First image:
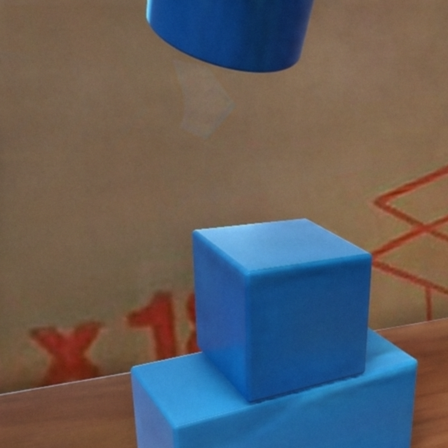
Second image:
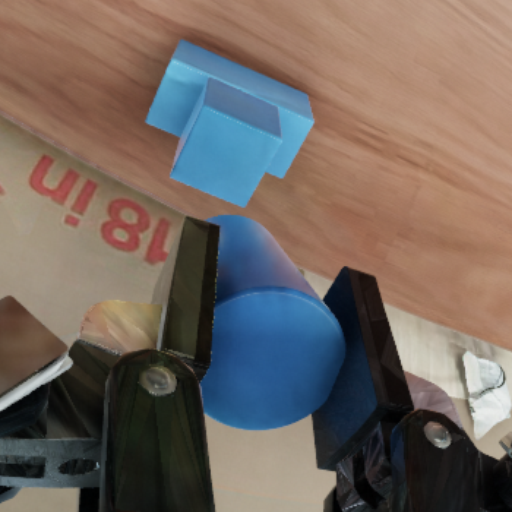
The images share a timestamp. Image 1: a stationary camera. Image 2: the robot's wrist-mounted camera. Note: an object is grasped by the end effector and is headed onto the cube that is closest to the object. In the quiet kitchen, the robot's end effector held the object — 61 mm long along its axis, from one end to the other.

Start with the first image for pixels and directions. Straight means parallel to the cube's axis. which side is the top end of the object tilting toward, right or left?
right
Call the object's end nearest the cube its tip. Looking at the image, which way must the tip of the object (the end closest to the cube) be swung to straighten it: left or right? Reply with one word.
right
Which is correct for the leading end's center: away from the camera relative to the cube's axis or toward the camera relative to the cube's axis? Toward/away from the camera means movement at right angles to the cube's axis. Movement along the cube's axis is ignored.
Away
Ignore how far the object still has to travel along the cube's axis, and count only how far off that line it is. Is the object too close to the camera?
No.
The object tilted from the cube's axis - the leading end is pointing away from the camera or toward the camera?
Away
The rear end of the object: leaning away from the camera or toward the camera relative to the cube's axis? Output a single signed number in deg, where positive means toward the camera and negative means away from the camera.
21.0
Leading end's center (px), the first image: x=226, y=35
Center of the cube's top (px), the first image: x=280, y=241
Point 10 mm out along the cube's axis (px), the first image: x=280, y=196
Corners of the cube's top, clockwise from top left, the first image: x=189, y=229, x=307, y=217, x=375, y=253, x=245, y=272
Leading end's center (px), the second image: x=228, y=265
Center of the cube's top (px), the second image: x=224, y=159
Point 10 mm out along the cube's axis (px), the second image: x=223, y=174
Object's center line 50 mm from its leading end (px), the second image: x=255, y=339
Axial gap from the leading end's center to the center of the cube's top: 41 mm
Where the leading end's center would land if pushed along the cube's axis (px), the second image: x=232, y=190
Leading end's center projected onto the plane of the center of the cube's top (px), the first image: x=230, y=232
